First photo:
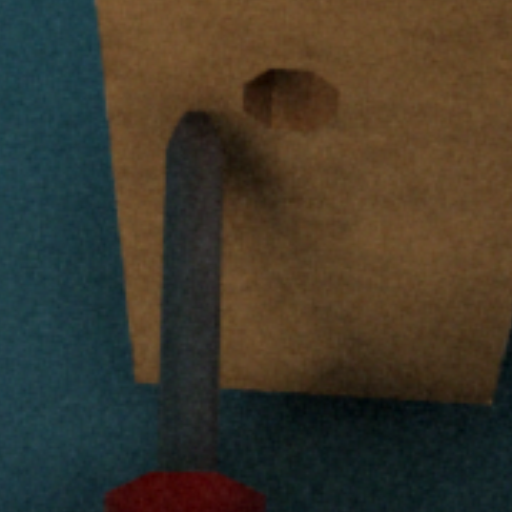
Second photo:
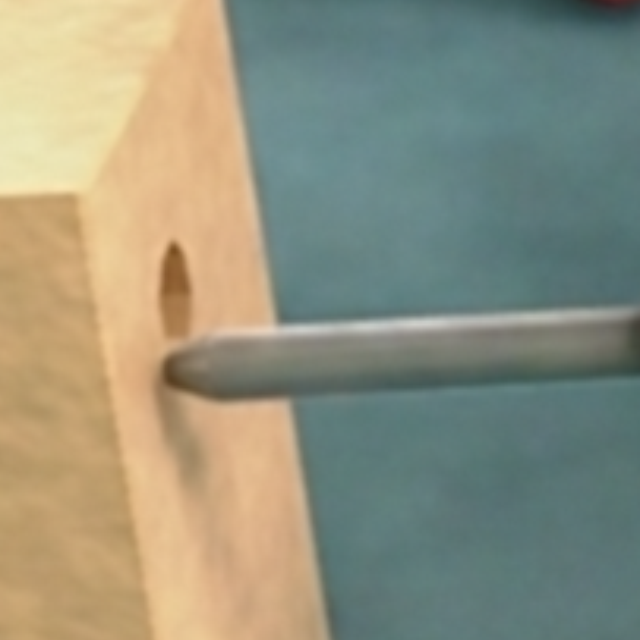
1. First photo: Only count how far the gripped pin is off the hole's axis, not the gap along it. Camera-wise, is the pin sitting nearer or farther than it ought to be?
farther

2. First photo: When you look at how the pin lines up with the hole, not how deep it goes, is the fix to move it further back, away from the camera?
No

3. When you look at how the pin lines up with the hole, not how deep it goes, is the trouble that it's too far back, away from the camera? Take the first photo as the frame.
Yes

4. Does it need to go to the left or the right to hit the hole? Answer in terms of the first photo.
right

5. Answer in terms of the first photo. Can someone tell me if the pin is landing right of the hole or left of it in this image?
It's landing left of it.

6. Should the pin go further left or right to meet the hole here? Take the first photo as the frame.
right

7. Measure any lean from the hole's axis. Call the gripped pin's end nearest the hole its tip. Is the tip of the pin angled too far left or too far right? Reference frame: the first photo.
Too far left
